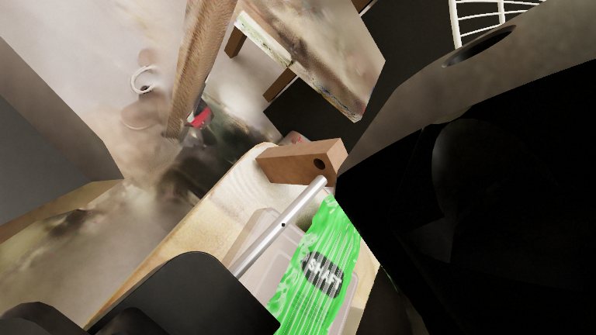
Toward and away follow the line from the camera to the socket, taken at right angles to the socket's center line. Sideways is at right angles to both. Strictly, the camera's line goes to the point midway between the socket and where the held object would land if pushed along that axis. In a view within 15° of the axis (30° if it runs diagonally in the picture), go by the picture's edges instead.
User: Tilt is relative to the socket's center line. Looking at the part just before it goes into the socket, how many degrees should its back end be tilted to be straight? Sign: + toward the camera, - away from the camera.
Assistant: +7°

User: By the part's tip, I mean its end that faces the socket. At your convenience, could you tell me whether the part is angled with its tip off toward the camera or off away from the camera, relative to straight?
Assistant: Toward

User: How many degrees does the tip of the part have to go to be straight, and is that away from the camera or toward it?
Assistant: 7°, away from the camera

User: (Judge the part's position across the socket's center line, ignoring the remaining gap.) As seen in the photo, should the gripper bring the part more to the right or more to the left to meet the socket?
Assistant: It should bring it more to the left.

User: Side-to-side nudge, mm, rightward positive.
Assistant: -8.1 mm

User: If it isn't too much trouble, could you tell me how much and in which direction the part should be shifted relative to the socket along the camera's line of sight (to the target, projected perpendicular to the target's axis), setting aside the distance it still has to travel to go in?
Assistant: 2.9 mm toward the camera

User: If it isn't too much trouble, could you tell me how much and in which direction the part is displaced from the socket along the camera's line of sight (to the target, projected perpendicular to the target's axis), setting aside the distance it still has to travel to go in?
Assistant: 2.9 mm away from the camera

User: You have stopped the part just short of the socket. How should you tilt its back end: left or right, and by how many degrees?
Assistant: Right, 2°
